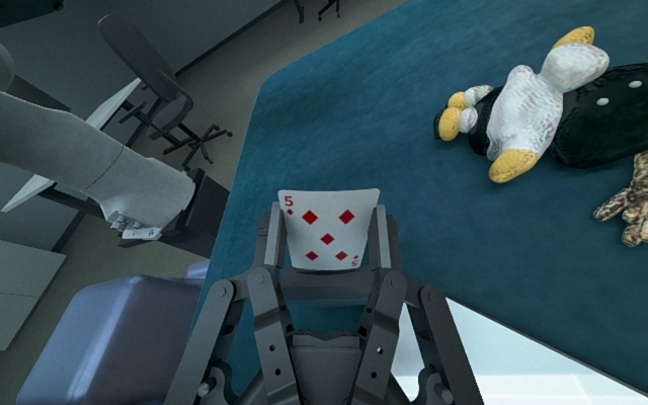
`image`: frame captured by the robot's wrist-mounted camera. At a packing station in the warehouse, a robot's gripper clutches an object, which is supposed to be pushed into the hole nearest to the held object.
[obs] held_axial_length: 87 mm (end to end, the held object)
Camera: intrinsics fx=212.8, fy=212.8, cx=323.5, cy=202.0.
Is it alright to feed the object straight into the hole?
No. Tilt the object's tail end 4° left, pivoting on its leading end. Shift the object 1.4 mm right and 2.0 mm away from the camera. Then push it straight in.
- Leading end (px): (326, 268)
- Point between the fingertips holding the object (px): (327, 213)
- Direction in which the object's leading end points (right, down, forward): [-0.01, 0.70, 0.71]
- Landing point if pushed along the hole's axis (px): (326, 275)
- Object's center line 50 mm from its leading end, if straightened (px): (322, 232)
